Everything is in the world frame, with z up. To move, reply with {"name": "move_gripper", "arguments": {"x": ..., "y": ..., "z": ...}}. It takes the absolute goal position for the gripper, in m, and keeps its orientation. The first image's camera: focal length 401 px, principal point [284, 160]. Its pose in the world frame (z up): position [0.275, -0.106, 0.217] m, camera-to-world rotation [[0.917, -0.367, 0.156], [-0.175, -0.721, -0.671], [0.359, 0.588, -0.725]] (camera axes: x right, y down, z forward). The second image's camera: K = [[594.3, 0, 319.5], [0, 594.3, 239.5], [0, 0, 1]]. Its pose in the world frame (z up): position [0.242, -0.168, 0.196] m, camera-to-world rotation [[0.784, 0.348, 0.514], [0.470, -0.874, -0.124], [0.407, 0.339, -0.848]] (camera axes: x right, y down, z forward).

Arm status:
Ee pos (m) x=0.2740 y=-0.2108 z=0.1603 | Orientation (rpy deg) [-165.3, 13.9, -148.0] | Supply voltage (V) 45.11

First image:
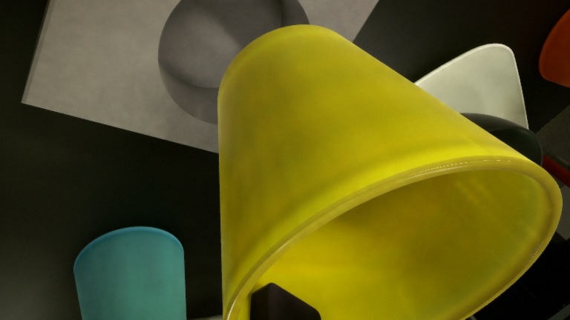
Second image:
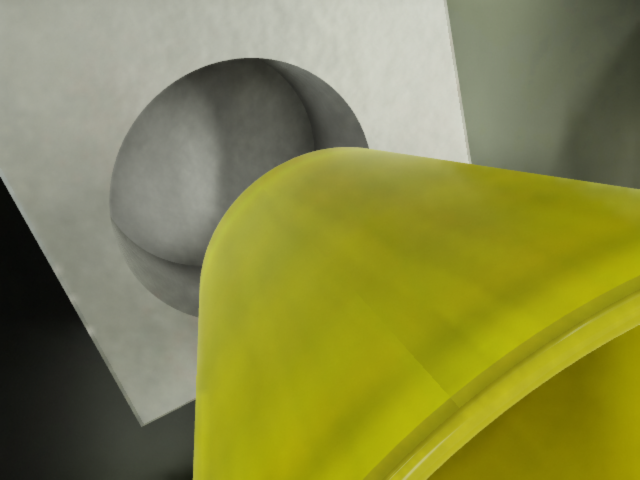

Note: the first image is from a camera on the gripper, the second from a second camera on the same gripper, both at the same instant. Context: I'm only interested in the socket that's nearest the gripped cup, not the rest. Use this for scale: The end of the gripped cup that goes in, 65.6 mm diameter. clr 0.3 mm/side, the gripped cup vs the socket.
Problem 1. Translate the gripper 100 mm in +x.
{"name": "move_gripper", "arguments": {"x": 0.3740, "y": -0.2108, "z": 0.1603}}
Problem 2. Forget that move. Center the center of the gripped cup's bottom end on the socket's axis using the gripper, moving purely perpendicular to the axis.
{"name": "move_gripper", "arguments": {"x": 0.2646, "y": -0.2072, "z": 0.1603}}
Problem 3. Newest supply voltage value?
45.11 V
